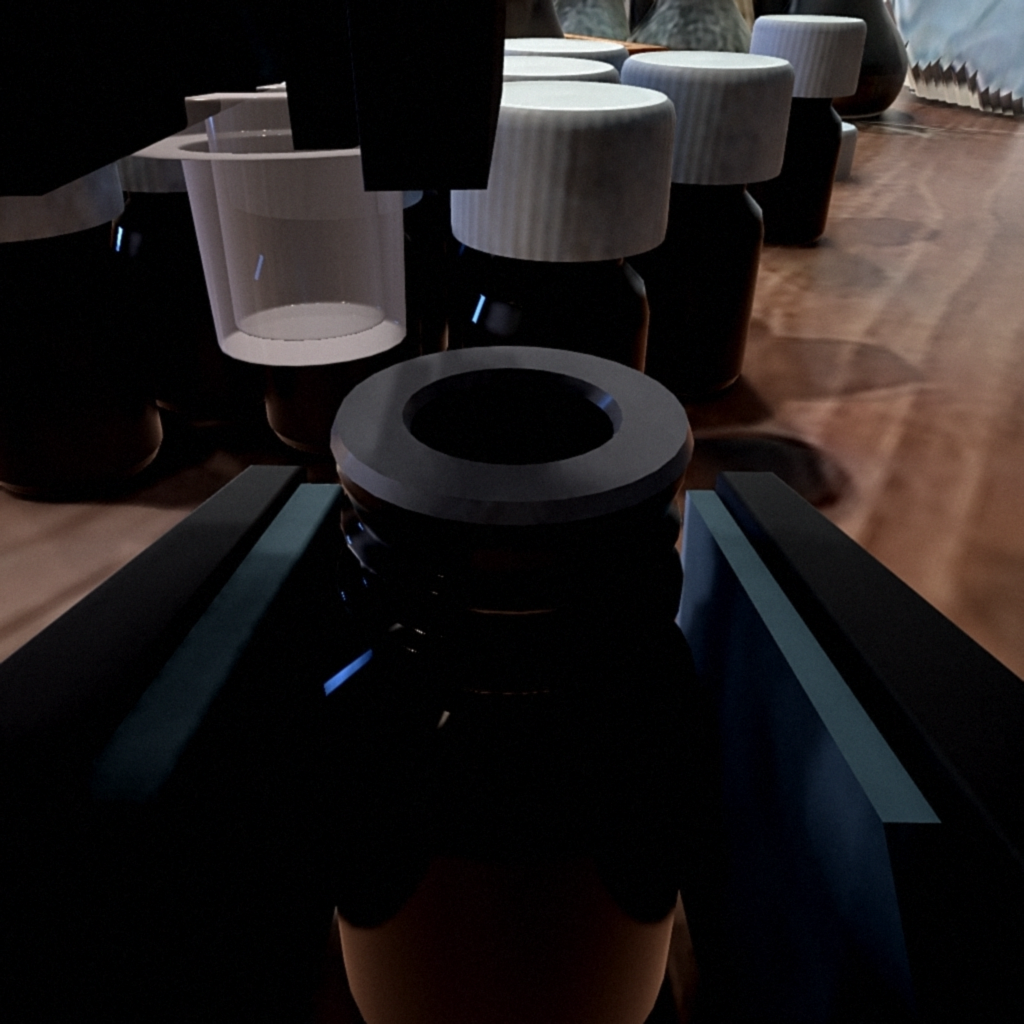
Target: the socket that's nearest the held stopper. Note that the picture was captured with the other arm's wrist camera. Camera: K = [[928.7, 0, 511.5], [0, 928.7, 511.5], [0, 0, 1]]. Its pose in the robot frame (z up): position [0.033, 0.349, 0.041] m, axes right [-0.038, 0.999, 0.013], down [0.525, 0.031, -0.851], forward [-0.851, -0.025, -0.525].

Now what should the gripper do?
Swing the held stopper's tail end 5° closer to the camera, pivoting on its bottom. Move the held stopper 10 mm right and 5 mm closer to the camera. Then push it straight in.
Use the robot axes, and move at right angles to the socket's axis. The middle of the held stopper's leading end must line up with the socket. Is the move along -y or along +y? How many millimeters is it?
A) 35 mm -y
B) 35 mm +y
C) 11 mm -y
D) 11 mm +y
D
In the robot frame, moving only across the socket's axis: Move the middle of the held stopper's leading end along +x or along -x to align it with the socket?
+x
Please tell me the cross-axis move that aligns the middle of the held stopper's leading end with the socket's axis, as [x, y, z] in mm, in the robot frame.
[3.1, 10.9, 0.0]
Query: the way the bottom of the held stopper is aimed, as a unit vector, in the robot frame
[0.09, 0.03, -1.00]
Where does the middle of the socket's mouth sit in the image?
[512, 412]
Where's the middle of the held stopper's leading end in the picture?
[314, 338]
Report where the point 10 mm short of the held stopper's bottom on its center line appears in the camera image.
[292, 142]
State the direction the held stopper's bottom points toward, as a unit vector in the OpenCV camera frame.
[0.02, 0.89, 0.45]
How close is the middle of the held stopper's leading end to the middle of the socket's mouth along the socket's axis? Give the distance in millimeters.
3 mm
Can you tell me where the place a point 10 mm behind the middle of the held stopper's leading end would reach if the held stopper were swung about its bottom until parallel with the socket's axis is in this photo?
[294, 144]
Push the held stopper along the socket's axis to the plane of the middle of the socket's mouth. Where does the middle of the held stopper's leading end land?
[319, 382]
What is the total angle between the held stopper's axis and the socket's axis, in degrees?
5
